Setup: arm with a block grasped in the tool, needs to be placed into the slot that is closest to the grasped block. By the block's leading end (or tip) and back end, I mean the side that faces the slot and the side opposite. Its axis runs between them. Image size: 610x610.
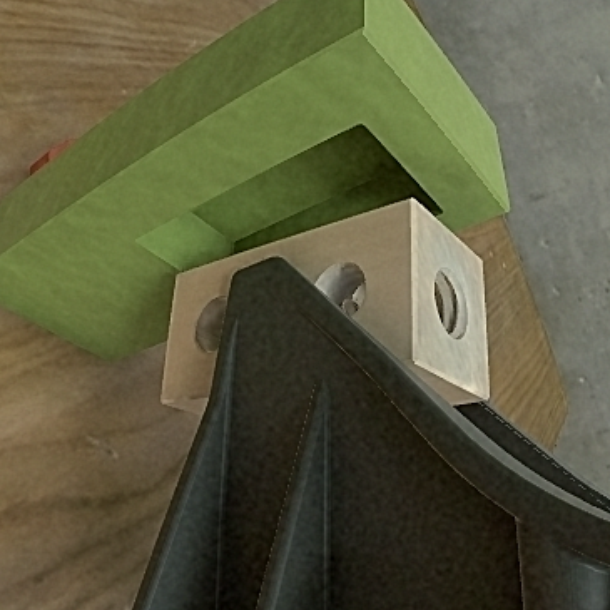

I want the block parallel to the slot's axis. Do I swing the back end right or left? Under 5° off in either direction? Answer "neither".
neither
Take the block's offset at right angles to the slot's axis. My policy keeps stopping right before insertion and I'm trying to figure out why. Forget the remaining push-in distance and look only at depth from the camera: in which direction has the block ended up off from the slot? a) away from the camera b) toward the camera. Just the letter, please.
a
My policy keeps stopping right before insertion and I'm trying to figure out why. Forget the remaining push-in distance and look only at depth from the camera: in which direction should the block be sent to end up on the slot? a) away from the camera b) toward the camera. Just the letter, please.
b
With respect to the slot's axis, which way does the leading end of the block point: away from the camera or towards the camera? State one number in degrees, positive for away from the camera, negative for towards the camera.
-9
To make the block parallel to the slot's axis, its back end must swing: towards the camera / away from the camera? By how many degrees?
towards, 9°
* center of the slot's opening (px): (281, 226)
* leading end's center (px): (322, 265)
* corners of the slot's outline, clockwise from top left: (133, 240), (361, 122), (444, 212), (225, 299)
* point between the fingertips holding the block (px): (305, 291)
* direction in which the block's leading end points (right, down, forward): [0.02, -0.91, 0.41]
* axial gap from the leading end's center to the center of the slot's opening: 7.6 mm
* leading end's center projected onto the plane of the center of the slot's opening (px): (323, 237)
